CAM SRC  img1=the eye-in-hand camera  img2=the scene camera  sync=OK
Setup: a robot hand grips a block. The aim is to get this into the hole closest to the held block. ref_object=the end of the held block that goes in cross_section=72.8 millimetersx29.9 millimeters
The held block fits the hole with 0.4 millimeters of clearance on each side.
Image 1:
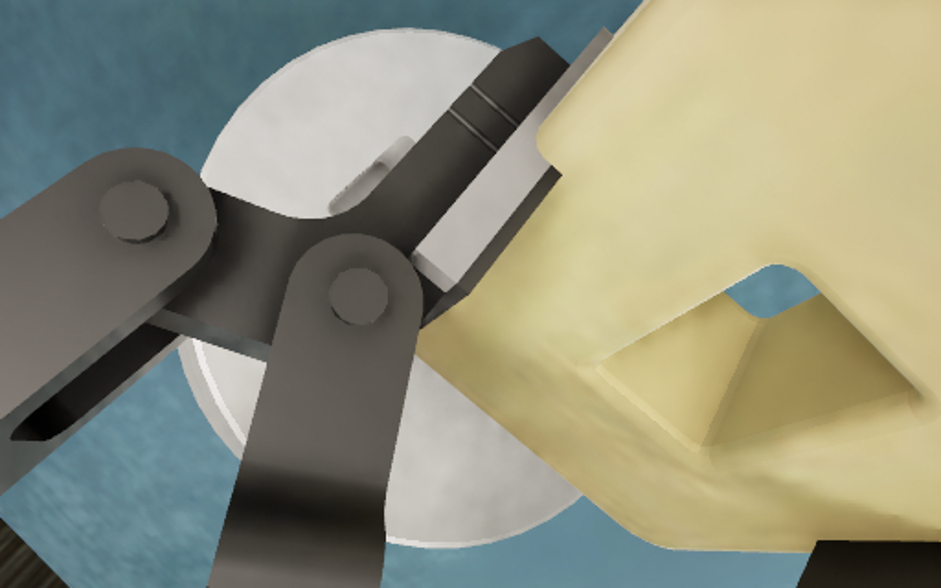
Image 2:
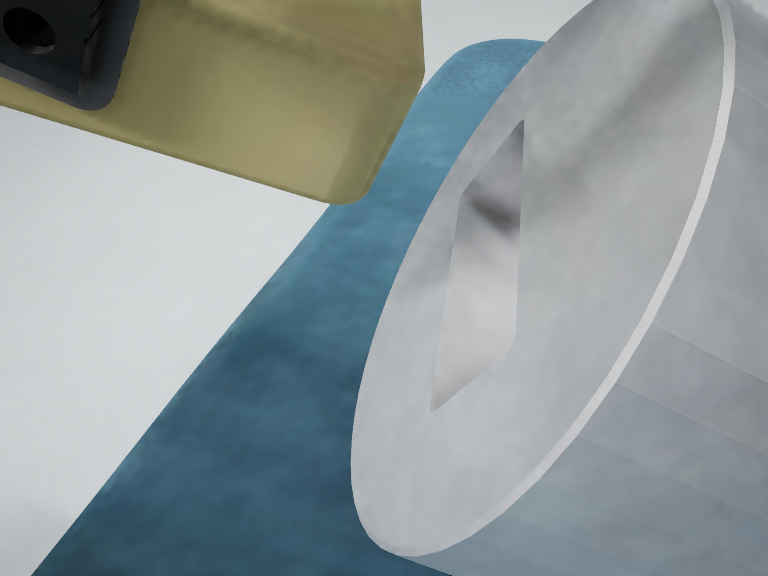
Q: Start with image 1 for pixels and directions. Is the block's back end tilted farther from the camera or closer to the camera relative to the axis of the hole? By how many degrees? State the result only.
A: 1° closer
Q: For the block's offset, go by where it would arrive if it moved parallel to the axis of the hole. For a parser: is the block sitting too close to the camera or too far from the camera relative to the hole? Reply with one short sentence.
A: It is too close to the camera.
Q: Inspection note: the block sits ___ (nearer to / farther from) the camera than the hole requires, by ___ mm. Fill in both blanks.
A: Nearer to, 6.0 mm
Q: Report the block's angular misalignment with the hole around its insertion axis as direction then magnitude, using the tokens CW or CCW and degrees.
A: CCW 3
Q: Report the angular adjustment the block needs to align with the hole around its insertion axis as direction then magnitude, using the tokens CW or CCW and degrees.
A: CW 3
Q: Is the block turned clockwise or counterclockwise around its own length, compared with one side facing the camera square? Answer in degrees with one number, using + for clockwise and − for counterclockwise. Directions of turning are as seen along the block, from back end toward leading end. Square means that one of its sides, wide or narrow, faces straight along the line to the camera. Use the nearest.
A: -33
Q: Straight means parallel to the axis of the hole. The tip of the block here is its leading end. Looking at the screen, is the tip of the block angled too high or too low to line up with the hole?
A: Too low
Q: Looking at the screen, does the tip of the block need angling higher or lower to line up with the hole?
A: Higher
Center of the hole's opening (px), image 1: (465, 275)
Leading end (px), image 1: (546, 380)
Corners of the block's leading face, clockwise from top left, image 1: (469, 232), (683, 420), (627, 535), (386, 334)
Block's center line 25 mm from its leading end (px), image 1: (617, 354)
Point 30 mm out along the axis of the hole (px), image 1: (525, 252)
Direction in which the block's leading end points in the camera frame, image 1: [-0.39, 0.30, 0.87]
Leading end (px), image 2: (397, 61)
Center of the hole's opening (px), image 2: (480, 251)
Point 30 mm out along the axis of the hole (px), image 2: (365, 193)
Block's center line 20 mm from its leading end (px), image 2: (308, 26)
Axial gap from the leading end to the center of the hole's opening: 36.1 mm
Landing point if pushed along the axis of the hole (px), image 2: (536, 140)
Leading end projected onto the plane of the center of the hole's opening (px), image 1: (468, 385)
